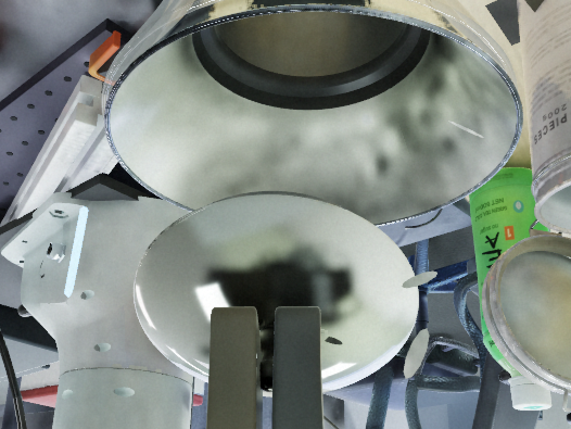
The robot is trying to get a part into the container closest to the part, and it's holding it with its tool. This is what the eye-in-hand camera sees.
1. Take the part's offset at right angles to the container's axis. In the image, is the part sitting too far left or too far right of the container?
Left
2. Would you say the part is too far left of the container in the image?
Yes
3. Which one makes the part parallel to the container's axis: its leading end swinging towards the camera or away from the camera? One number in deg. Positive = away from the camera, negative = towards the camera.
-26
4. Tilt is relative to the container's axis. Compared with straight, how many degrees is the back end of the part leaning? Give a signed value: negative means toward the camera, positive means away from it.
-26°
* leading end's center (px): (274, 281)
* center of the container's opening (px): (304, 146)
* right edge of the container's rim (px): (503, 146)
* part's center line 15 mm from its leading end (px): (271, 341)
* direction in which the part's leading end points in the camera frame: [0.08, -0.67, 0.74]
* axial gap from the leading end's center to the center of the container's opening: 29.6 mm
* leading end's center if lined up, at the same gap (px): (303, 283)
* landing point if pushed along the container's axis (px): (277, 145)
